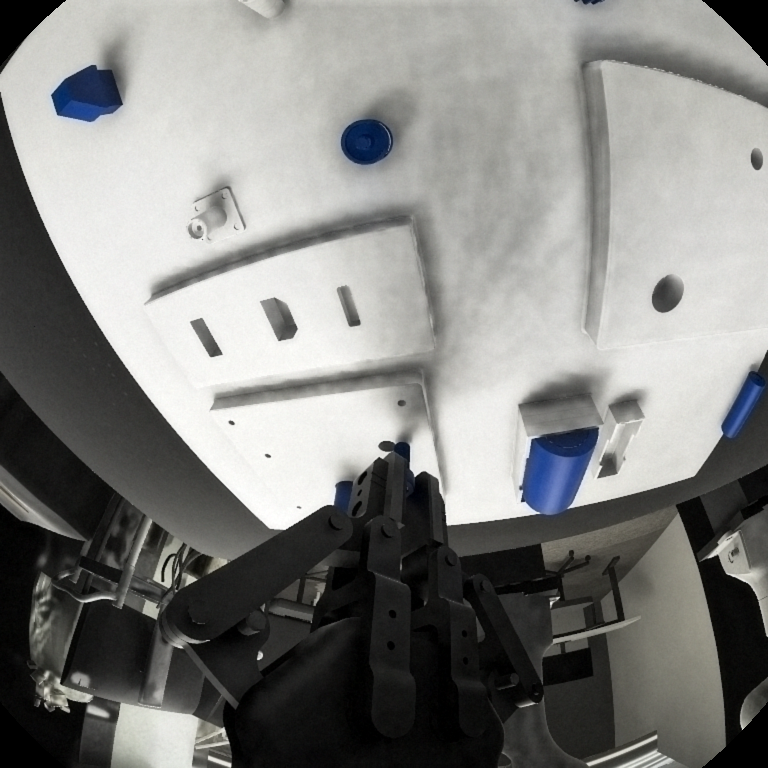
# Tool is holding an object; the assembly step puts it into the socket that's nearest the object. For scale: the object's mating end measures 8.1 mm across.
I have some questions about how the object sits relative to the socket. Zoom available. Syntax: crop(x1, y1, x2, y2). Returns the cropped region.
crop(350, 390, 450, 490)
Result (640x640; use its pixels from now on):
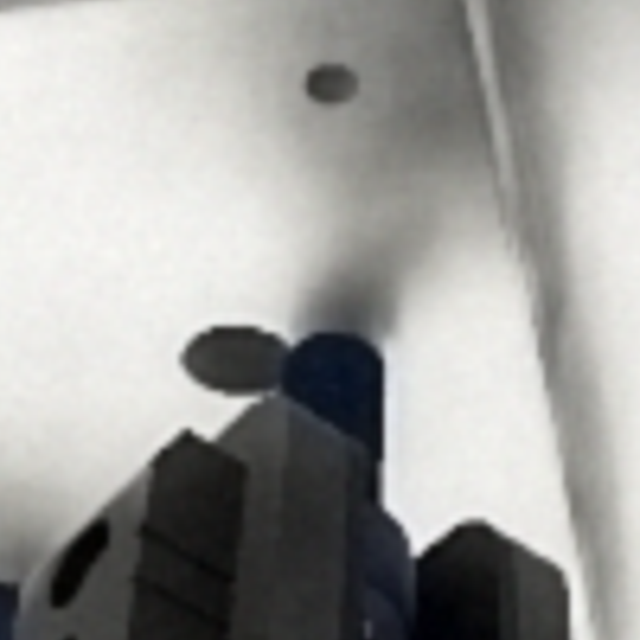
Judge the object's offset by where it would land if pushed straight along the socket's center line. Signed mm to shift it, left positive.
7.3 mm
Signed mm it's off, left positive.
-7.3 mm
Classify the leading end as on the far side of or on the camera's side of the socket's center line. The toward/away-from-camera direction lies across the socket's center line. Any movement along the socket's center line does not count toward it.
camera's side
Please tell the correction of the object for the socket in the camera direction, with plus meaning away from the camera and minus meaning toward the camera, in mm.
+3.1 mm
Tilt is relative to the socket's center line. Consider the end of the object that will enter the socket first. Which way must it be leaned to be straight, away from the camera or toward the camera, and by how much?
Toward the camera, 12°
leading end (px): (332, 367)
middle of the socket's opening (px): (238, 361)
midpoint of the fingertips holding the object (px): (324, 624)
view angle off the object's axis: 40°
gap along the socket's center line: 2.5 mm
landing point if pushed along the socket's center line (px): (333, 341)
